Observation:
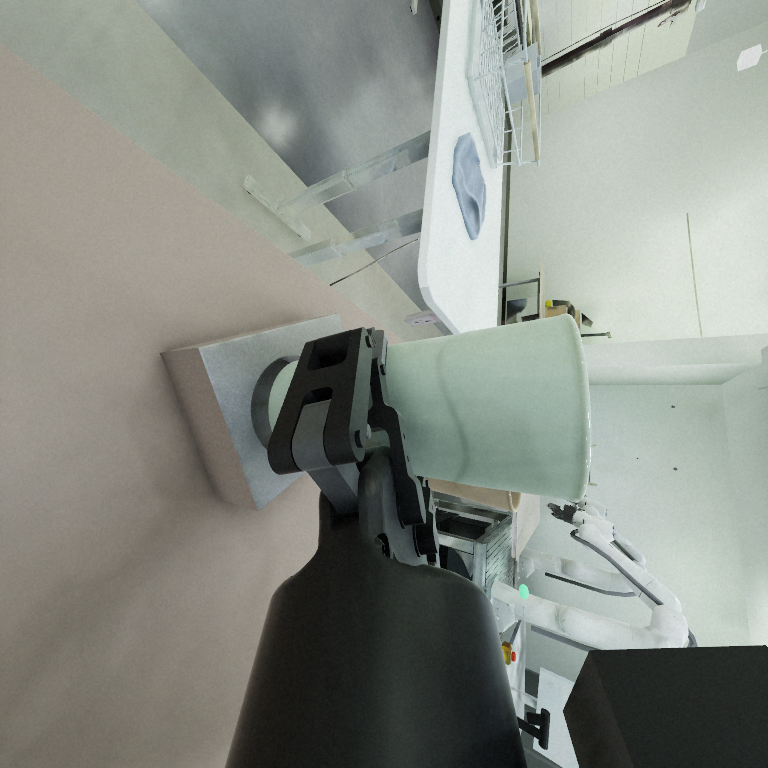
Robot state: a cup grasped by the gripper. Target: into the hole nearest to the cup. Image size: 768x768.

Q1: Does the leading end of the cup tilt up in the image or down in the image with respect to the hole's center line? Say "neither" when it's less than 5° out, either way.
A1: neither
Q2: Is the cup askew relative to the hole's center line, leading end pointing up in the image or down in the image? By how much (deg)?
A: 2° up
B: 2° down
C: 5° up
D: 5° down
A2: B
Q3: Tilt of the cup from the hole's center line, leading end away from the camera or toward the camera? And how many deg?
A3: toward, 9°
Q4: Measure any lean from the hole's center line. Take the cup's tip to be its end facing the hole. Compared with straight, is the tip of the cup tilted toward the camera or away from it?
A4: The tip is tilted 9° toward the camera.
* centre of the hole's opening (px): [296, 406]
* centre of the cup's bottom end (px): [301, 407]
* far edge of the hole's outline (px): [330, 407]
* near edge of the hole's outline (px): [251, 404]
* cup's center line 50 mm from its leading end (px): [366, 407]
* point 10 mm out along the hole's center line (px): [306, 406]
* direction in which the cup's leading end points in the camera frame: [-0.92, 0.04, 0.39]
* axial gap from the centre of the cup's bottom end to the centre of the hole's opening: 5.1 mm
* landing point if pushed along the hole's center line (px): [296, 407]
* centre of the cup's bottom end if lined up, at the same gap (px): [301, 406]
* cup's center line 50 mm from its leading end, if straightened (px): [360, 410]
